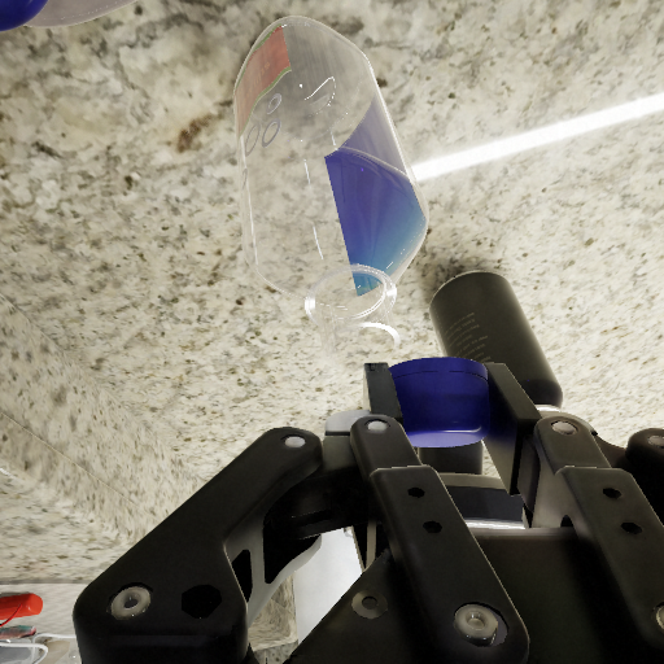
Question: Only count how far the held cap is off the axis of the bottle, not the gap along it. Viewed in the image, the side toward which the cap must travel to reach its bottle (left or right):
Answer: Left
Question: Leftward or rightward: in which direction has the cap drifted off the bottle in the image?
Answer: Rightward
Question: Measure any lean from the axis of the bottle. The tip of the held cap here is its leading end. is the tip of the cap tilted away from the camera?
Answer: no
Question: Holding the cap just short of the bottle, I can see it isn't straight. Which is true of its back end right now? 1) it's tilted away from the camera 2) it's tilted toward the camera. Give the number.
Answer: 1
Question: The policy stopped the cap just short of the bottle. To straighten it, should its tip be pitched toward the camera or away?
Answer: Its tip should be pitched away from the camera.
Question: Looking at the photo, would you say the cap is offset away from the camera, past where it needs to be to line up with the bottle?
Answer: No
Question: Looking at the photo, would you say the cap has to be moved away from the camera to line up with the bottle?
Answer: Yes
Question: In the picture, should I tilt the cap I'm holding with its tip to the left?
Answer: Yes
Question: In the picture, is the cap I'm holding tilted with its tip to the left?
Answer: No
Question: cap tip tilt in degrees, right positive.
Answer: 12
